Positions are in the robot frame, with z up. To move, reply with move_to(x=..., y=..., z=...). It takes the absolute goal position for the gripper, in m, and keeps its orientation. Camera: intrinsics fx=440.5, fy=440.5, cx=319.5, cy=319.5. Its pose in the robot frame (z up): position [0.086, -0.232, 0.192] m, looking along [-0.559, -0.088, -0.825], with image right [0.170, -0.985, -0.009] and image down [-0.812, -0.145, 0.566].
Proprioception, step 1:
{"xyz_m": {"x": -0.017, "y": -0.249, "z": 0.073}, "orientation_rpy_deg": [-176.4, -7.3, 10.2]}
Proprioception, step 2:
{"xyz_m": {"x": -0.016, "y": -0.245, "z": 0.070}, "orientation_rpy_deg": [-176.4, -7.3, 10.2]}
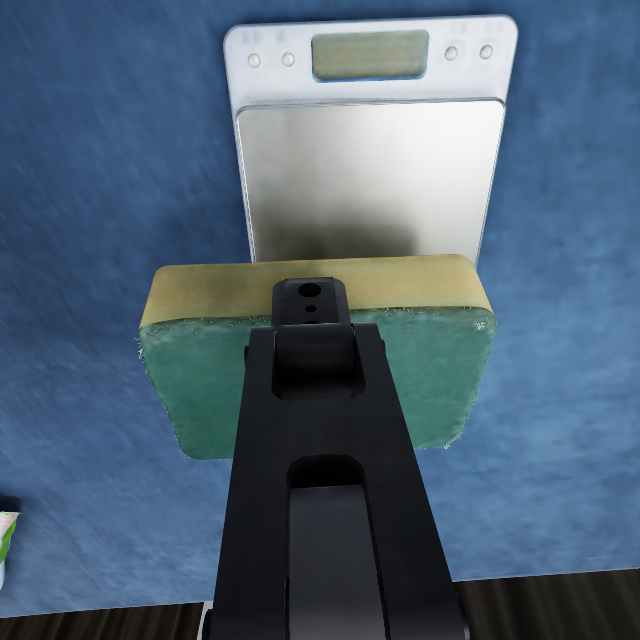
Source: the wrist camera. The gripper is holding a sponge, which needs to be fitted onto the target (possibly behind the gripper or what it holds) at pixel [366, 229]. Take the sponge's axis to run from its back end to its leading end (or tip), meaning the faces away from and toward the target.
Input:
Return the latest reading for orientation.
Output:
[-176.4, -7.3, 10.2]
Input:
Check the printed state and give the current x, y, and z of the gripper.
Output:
{"x": -0.016, "y": -0.245, "z": 0.070}
